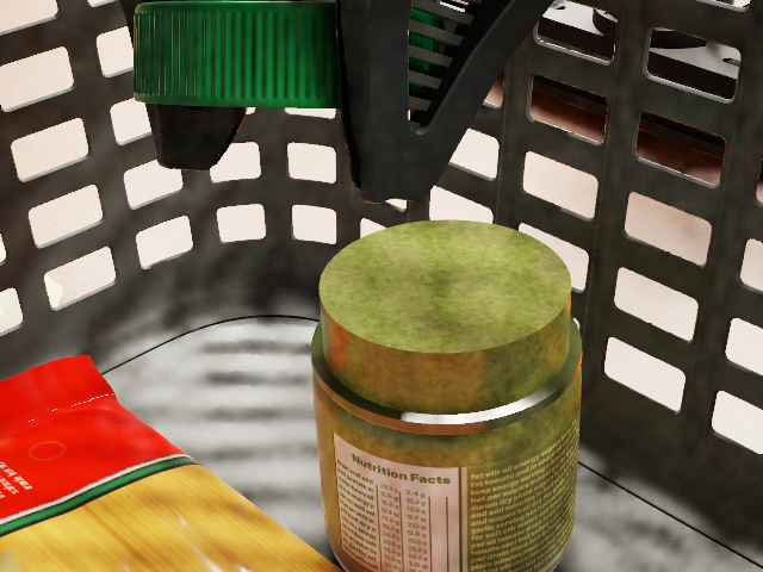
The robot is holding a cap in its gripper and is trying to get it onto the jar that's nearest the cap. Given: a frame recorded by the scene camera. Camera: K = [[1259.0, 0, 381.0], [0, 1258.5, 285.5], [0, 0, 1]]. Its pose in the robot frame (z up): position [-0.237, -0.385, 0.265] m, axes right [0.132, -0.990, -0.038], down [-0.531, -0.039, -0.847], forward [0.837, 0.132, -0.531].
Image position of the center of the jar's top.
(444, 280)

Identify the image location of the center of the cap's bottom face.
(290, 101)

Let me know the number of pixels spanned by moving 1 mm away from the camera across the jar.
2.2

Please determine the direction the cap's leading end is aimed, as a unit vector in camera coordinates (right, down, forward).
[-0.01, 0.98, 0.18]

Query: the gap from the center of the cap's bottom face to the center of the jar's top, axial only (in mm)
47.2 mm

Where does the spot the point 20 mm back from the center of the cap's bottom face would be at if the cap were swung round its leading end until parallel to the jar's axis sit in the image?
(283, 13)

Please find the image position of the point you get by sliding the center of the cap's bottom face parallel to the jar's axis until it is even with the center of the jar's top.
(305, 284)

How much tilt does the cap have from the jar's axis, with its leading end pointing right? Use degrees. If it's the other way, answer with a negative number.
-3

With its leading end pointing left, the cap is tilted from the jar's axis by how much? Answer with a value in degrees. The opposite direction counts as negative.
3

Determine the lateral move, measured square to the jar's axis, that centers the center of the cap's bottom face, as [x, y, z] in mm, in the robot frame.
[4.3, -32.7, 0.0]

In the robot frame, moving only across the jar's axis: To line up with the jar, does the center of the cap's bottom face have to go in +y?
No

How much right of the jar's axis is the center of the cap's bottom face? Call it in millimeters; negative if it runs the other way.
-33.0

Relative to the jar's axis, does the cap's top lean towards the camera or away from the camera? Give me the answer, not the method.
Away

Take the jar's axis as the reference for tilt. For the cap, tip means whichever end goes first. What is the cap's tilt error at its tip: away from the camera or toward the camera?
The tip is off by 22° toward the camera.

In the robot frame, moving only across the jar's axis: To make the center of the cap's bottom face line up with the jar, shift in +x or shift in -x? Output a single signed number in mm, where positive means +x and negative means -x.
4.3

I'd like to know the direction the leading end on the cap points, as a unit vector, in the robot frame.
[-0.37, 0.00, -0.93]

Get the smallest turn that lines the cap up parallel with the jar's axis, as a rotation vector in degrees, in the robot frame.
[0, -22, 0]
